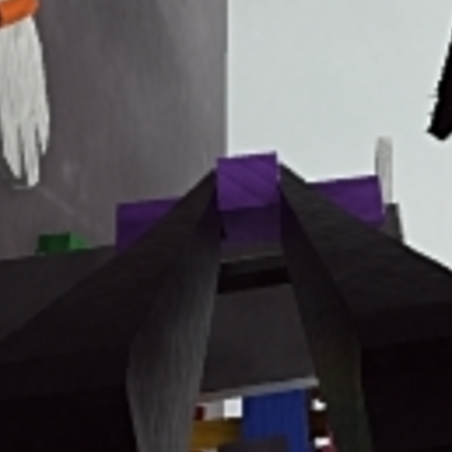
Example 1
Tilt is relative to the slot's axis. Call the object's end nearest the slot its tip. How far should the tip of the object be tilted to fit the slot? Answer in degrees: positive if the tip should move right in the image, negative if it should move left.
+7°
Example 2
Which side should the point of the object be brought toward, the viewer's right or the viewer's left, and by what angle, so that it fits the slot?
The viewer's right, 7°
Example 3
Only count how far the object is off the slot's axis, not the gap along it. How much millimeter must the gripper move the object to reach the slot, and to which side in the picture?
6.5 mm to the left
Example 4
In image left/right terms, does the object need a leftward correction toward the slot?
Yes
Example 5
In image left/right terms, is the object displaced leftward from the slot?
No
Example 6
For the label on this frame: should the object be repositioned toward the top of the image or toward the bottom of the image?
Bottom
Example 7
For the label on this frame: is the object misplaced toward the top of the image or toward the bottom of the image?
Top
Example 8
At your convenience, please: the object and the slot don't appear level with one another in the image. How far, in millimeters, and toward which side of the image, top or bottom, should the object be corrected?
Toward the bottom, 4.5 mm
